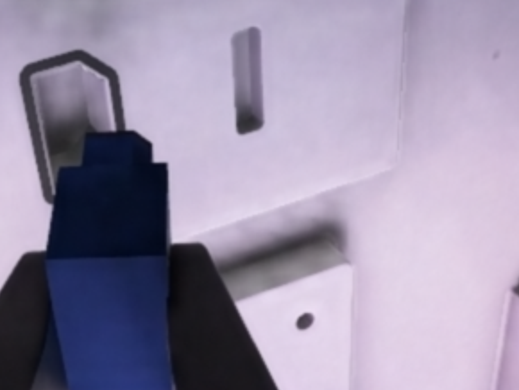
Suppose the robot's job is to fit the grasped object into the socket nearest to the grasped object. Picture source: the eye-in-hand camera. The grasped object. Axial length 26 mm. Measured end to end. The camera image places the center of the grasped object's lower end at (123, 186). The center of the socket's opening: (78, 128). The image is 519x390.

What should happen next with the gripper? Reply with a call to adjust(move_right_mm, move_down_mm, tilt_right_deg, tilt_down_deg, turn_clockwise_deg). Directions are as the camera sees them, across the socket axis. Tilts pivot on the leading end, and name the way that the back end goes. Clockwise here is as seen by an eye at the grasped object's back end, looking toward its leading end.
adjust(0.7, 0.2, 23, -9, 0)

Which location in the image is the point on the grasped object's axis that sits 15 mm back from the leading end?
(117, 264)

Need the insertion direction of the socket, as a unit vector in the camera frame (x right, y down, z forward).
[-0.32, -0.53, 0.79]

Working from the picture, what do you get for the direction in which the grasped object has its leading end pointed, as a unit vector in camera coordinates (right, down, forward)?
[0.08, -0.69, 0.72]

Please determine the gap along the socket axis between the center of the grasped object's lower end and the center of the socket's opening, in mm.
19

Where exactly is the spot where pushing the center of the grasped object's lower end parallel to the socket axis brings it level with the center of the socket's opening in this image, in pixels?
(74, 127)

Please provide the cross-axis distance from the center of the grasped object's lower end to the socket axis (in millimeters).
1
